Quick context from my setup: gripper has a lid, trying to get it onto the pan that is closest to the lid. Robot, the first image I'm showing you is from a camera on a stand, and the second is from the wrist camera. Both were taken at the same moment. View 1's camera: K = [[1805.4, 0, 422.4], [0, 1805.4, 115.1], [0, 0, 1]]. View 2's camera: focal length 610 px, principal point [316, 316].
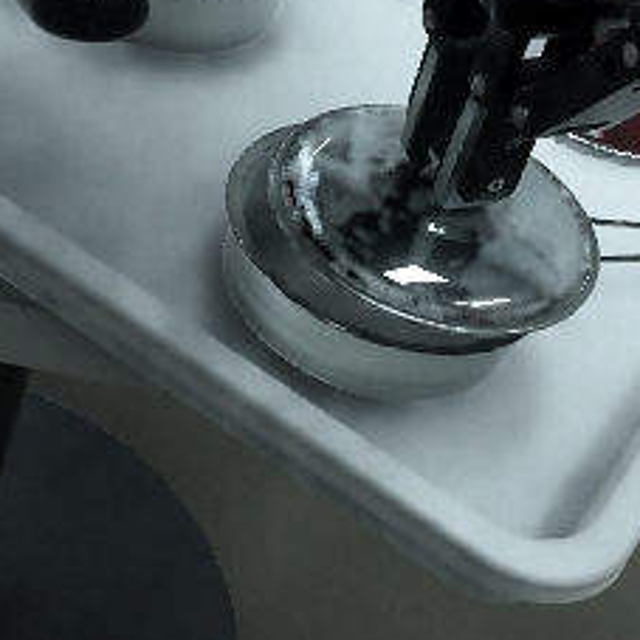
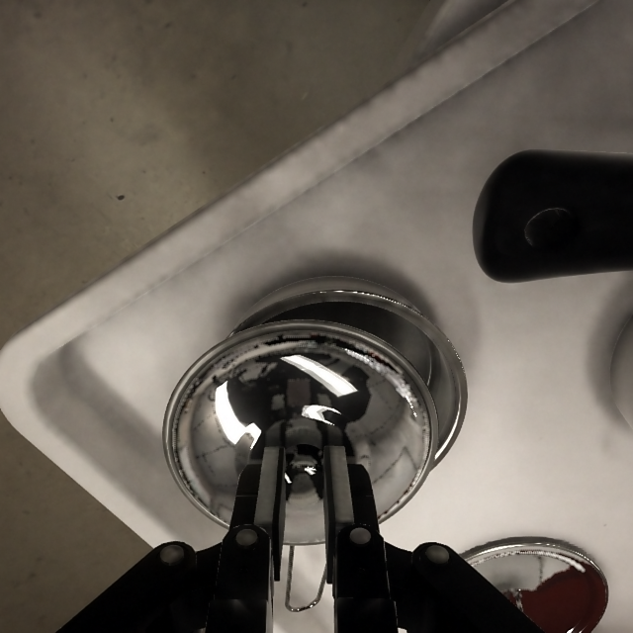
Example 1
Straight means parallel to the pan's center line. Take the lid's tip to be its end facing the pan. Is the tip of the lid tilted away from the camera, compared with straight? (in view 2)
Yes
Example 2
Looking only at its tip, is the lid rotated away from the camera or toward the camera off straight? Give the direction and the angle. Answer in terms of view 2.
Away from the camera, 2°
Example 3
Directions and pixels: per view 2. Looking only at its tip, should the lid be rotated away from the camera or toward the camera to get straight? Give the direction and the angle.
Toward the camera, 2°
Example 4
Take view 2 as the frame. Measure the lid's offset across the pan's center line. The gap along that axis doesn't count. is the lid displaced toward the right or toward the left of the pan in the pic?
toward the left
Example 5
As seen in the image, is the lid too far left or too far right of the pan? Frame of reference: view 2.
Too far left
